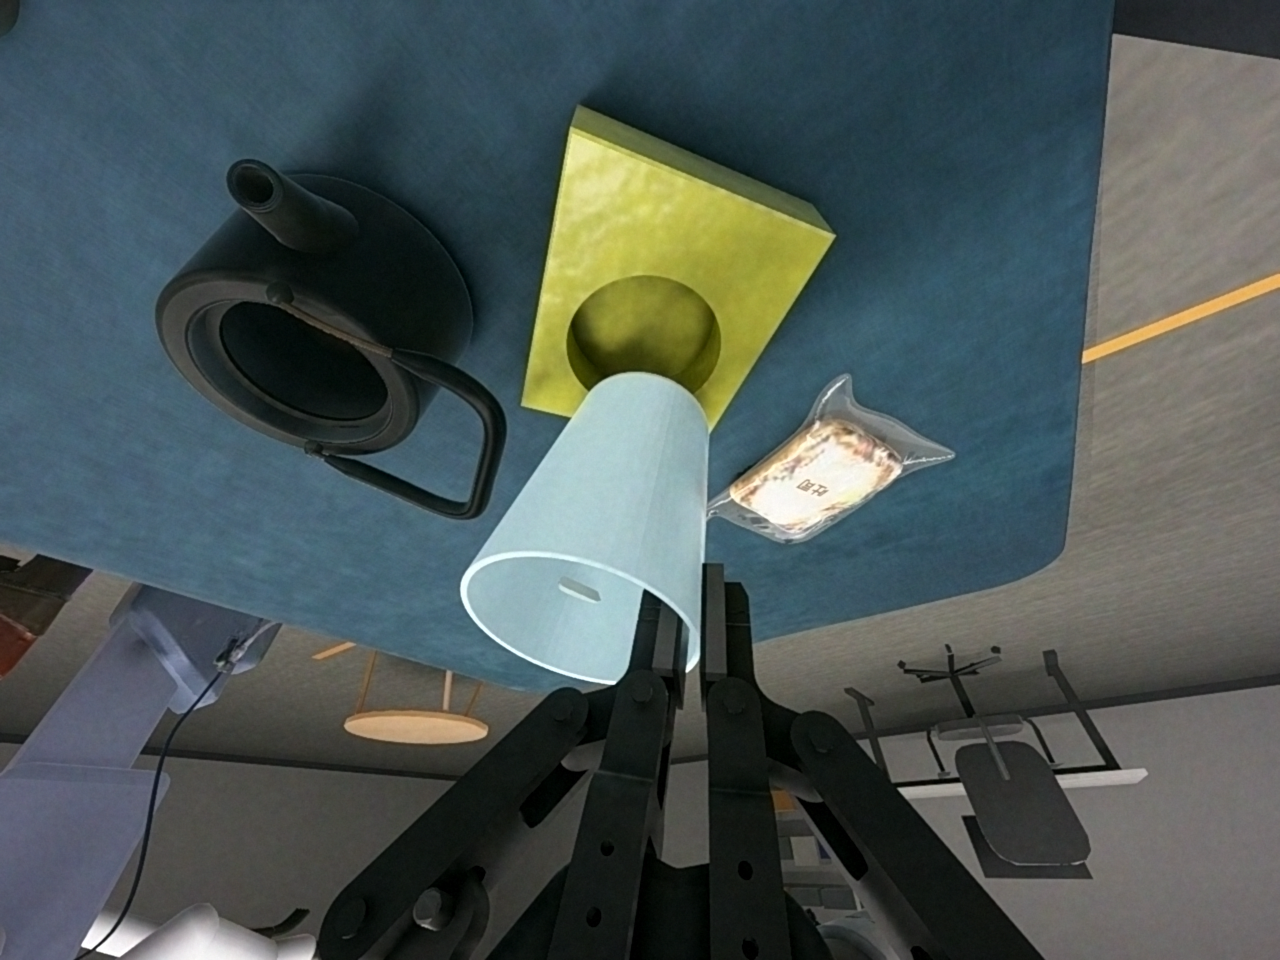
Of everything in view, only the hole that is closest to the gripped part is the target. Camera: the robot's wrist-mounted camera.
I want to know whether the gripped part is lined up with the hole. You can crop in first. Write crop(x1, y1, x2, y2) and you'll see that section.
crop(380, 190, 930, 740)
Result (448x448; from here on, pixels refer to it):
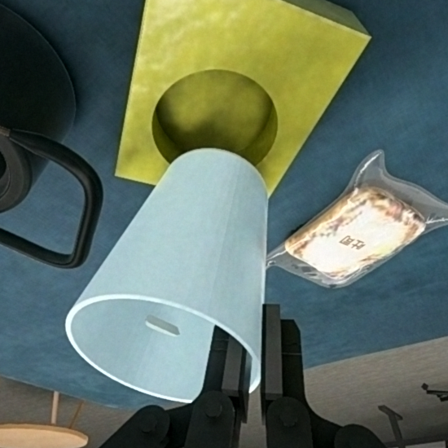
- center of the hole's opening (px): [214, 131]
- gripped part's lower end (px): [214, 195]
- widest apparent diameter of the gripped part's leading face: 107 px
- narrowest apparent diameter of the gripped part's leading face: 85 px
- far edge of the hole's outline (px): [216, 179]
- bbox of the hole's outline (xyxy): [151, 69, 277, 179]
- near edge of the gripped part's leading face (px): [214, 147]
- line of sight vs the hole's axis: 34°
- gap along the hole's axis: 11.4 mm
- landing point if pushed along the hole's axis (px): [214, 182]
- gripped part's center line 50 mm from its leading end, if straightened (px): [217, 264]

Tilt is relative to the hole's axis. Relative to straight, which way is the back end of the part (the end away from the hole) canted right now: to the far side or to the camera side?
Camera side

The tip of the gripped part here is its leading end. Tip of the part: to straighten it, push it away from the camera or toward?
Toward

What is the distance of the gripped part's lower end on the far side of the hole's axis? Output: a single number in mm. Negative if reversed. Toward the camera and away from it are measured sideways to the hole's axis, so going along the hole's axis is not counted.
35.6

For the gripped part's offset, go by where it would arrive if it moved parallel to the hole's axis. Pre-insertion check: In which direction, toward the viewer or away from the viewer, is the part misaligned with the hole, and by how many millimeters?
Away from the viewer, 35.6 mm

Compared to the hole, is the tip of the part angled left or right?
Right.

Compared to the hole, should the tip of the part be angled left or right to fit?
Left.

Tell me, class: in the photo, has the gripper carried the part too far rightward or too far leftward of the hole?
It has carried it too far leftward.

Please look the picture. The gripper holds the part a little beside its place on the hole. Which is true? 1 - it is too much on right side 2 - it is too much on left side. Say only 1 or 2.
2
